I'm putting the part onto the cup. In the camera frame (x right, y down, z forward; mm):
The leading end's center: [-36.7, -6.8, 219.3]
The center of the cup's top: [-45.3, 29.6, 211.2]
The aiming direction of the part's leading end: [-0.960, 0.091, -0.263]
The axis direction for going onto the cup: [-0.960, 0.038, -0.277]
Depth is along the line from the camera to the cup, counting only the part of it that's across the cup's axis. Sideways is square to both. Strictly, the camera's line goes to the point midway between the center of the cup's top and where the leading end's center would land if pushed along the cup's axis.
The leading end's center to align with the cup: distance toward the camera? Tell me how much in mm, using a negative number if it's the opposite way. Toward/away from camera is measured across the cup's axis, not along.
+3.4
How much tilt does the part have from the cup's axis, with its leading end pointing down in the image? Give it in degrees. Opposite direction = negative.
+3
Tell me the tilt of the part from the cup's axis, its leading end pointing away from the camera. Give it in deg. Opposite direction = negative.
+1
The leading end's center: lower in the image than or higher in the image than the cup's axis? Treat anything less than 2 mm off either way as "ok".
Higher
